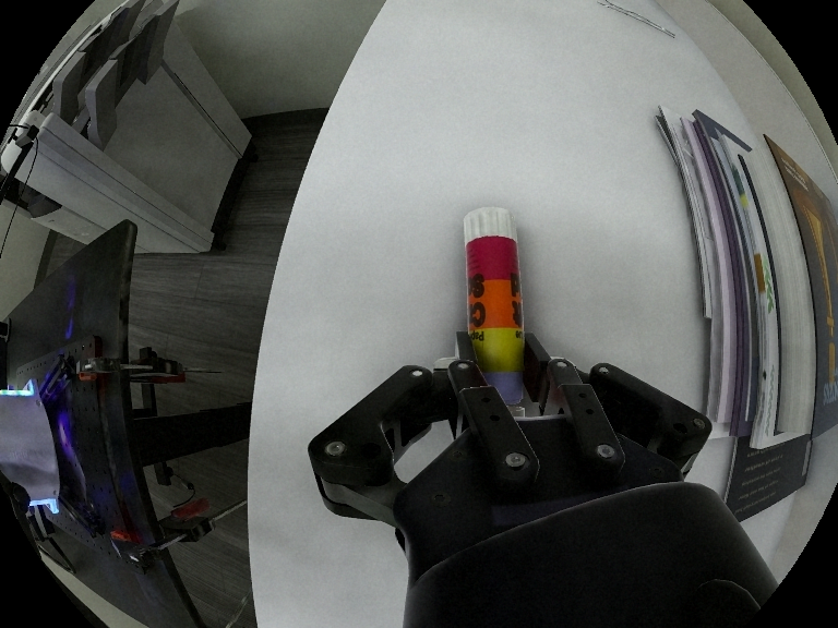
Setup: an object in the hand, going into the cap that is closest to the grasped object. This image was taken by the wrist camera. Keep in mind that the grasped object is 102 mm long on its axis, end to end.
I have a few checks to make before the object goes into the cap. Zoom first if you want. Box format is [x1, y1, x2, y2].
[380, 210, 590, 420]
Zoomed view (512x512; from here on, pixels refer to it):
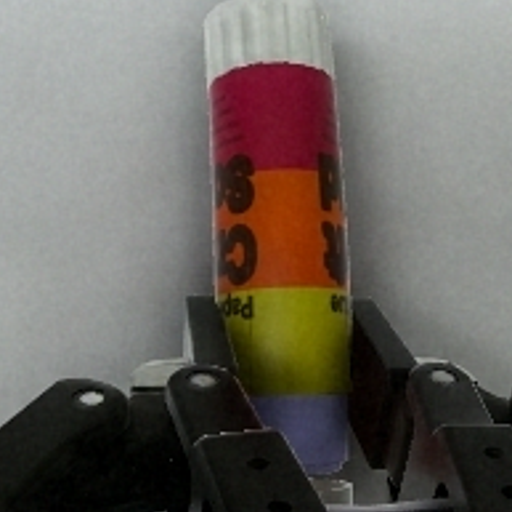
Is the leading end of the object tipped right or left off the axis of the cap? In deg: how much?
0°
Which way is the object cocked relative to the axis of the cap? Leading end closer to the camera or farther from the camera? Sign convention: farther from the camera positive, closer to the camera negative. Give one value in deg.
0
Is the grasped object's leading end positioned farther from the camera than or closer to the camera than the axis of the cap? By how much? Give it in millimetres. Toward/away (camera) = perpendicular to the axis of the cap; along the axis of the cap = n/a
Hard to tell from this view: somewhere between 14 mm closer and 7 mm farther. A closer look or another angle would help.
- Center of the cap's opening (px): x=285, y=485
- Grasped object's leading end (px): x=284, y=470
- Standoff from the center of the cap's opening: 3 mm
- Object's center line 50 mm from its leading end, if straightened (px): x=280, y=236
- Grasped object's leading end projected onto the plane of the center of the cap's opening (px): x=284, y=486
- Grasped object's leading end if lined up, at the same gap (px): x=285, y=470
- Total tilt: 0°
